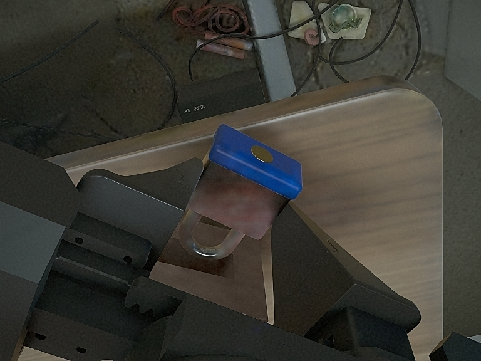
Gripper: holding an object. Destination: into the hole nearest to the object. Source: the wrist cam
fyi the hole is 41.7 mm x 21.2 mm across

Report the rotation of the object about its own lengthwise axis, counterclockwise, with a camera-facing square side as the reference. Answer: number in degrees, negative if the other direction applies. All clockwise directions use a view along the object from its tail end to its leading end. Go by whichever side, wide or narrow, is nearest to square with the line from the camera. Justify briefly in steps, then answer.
Across its leading end, its midline runs from (184, 250) to (206, 259)
Square to the camera, that would run from (185, 248) to (206, 261)
So it's rolled about 14° counterclockwise
Answer: 14

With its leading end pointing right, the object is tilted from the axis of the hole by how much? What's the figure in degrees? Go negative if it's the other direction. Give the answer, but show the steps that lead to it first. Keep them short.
Leading end at (195, 255)
50 mm back along its center line: (240, 187)
If it were straight, that would be at (226, 175)
The difference has a component of 17.0 px right
At about 2.18 px/mm, that's 17.0 / 2.18 = 7.8 mm
Its tail end leans asin(7.8 / 50) = 9° that way, so its leading end points left
Answer: -9

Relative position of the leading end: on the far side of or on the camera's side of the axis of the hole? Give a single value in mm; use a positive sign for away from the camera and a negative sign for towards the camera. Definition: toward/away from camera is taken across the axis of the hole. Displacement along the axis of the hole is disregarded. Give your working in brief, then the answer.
Leading end at (195, 255), hole at (196, 256)
Gap along the axis ≈ 4.9 mm
Pushed straight in, it lands at (193, 261)
Its miss has a component of 6.2 px towards the camera
Scale that way ≈ 1.24 px/mm
Offset = 6.2 / 1.24 = 5.0 mm
Answer: -5.0

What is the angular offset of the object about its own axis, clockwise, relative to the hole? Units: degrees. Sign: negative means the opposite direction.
5

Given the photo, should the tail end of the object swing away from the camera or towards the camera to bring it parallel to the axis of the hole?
away

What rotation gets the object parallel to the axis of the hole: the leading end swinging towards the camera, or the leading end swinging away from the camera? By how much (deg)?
5 degrees towards

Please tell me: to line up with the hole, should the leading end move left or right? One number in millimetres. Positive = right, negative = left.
0.6

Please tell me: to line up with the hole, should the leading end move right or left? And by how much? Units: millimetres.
0.6 mm right

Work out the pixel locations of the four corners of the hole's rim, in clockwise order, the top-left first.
(160, 234), (233, 252), (233, 279), (155, 260)

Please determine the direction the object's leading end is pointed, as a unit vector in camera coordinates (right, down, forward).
[-0.46, 0.71, 0.54]
